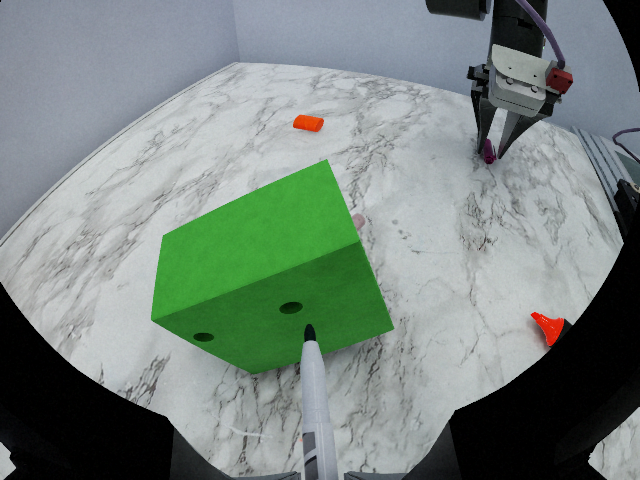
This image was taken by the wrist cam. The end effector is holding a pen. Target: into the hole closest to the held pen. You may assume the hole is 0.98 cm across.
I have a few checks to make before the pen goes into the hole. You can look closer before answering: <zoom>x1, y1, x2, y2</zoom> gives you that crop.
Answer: <zoom>260, 280, 390, 410</zoom>
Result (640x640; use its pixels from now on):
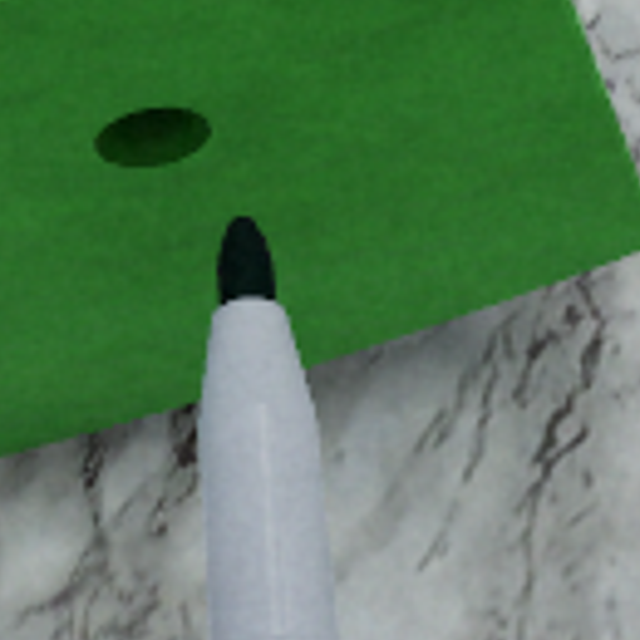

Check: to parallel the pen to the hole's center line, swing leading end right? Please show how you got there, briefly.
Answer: Leading end at (241,216)
30 mm back along its center line: (269,577)
If it were straight, that would be at (321,577)
The difference has a component of 51.1 px left
At about 14.33 px/mm, that's 51.1 / 14.33 = 3.6 mm
Its back end leans asin(3.6 / 30) = 7° that way, so its leading end points right
Final answer: no

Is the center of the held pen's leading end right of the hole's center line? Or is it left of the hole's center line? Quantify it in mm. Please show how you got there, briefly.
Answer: Leading end at (241,216), hole at (153,138)
Gap along the axis ≈ 9.2 mm
Pushed straight in, it lands at (220,117)
Its miss has a component of 70.5 px right
Scale that way ≈ 12.11 px/mm
Offset = 70.5 / 12.11 = 5.8 mm
Final answer: right, 5.8 mm

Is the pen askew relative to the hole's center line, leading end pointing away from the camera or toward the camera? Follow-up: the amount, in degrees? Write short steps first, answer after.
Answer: If it were straight, the pen would be seen about 64° from end-on
It's seen about 60° from end-on
Its back end leans 64 - 60 = 4° toward the camera, so its leading end points away from the camera
Final answer: away, 4°
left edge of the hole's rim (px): (95,149)
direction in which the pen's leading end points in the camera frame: [-0.08, -0.69, 0.71]
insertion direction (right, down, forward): [-0.20, -0.73, 0.65]
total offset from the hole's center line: 6.0 mm
